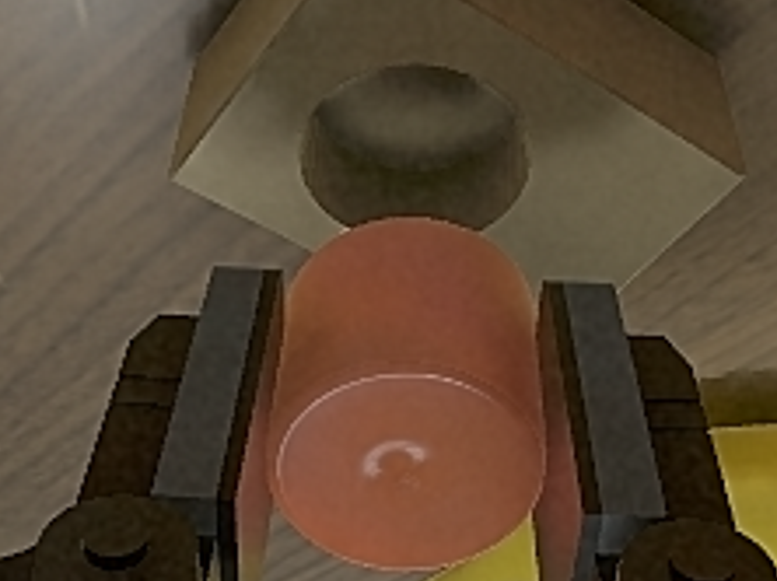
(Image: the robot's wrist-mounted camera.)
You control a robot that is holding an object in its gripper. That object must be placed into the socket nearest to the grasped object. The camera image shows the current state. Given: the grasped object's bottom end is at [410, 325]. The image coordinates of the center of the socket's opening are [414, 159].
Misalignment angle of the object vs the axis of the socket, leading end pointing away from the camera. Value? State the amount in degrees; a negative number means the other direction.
11

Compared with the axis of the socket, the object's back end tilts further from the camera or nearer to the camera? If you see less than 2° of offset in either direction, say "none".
nearer

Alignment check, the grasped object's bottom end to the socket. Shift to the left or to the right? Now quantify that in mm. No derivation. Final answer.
0 mm

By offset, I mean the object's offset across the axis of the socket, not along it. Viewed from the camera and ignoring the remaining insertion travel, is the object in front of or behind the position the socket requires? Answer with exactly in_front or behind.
behind

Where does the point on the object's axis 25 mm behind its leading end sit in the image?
[404, 476]

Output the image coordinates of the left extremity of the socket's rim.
[298, 157]

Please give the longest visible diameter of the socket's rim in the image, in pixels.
233 px

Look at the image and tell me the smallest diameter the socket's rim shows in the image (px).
180 px

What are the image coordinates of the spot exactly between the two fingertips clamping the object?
[408, 389]

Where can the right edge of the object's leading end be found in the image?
[536, 329]

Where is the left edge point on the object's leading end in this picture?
[284, 322]

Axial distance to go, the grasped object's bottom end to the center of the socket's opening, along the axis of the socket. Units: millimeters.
26 mm

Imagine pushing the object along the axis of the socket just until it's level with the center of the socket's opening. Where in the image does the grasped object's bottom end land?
[414, 172]
